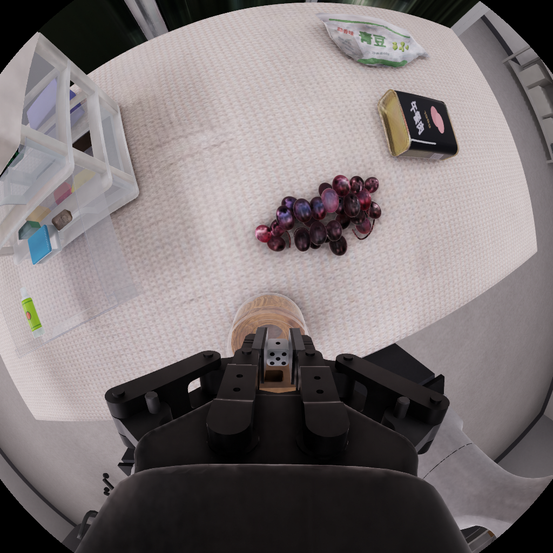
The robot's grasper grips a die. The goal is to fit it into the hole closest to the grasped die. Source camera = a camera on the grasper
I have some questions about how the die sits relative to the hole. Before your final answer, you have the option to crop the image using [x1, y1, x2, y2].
[240, 310, 340, 410]
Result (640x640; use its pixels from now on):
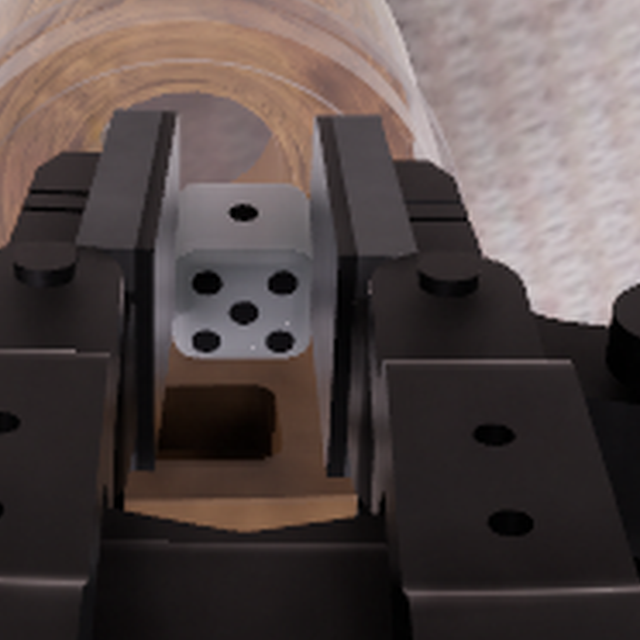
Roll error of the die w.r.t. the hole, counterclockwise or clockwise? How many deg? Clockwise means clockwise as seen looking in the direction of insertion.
clockwise, 2°
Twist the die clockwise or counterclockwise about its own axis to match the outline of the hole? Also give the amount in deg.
counterclockwise, 2°
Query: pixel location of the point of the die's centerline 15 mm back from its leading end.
x=243, y=215
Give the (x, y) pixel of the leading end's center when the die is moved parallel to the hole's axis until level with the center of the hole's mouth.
x=238, y=401
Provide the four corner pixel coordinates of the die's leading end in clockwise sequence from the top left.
x=176, y=285, x=301, y=285, x=309, y=366, x=174, y=366
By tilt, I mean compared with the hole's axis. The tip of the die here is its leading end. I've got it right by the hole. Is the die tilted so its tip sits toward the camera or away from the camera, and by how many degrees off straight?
Tip away from the camera, 10°
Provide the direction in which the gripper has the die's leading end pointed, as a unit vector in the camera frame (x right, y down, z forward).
[-0.02, 0.95, 0.31]
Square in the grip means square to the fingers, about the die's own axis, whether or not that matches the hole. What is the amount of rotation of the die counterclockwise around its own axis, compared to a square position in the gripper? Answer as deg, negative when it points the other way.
+2
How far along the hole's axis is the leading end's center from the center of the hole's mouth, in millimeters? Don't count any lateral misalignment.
10.2 mm
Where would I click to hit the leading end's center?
x=240, y=324
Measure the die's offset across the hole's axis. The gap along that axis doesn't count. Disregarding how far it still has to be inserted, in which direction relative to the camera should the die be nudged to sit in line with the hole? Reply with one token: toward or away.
toward
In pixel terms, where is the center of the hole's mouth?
x=207, y=421
